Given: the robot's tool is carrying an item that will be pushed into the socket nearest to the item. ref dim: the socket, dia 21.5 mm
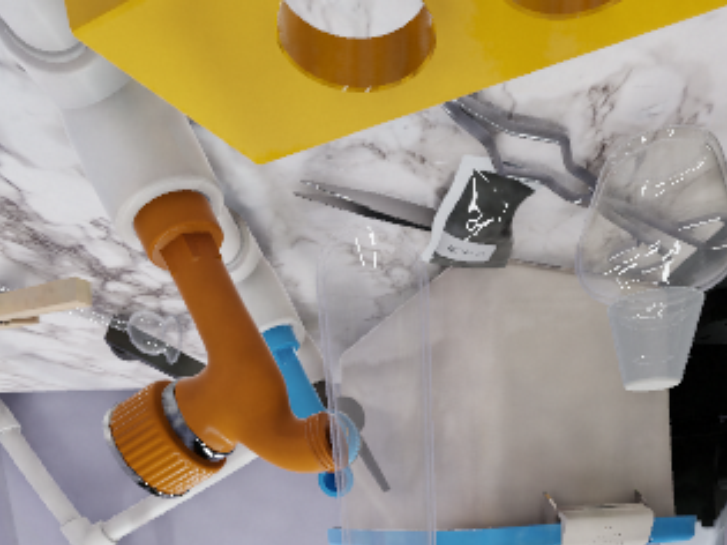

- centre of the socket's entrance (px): [356, 38]
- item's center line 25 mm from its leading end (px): [379, 383]
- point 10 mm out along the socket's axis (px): [362, 121]
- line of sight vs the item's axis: 82.5°
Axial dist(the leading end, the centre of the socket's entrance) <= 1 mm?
no
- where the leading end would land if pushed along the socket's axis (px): [359, 87]
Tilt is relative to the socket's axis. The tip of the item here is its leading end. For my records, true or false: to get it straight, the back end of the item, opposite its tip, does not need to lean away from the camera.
True
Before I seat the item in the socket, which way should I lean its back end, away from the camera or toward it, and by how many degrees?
Toward the camera, by 14.7 degrees.
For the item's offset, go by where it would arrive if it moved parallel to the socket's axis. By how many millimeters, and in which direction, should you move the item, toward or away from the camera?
10 mm toward the camera
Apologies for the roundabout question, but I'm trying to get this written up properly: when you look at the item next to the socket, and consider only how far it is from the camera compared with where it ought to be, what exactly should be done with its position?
Move it closer to the camera
